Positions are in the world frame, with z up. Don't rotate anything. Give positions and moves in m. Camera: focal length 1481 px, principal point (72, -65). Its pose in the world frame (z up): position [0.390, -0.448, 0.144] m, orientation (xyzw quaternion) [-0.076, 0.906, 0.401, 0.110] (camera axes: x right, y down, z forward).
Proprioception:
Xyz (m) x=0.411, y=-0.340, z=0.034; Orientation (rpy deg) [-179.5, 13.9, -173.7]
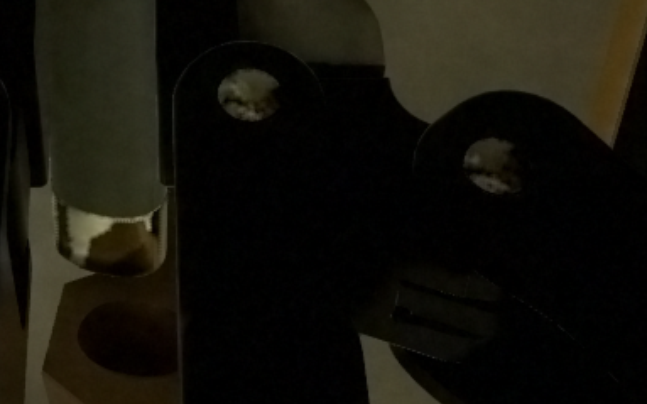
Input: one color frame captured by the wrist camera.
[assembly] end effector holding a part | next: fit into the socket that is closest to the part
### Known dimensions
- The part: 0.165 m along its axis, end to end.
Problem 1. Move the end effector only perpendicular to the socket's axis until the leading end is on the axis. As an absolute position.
x=0.406, y=-0.341, z=0.042
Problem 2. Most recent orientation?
[-179.5, 13.9, -173.7]
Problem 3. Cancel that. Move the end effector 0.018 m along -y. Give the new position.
x=0.411, y=-0.358, z=0.034
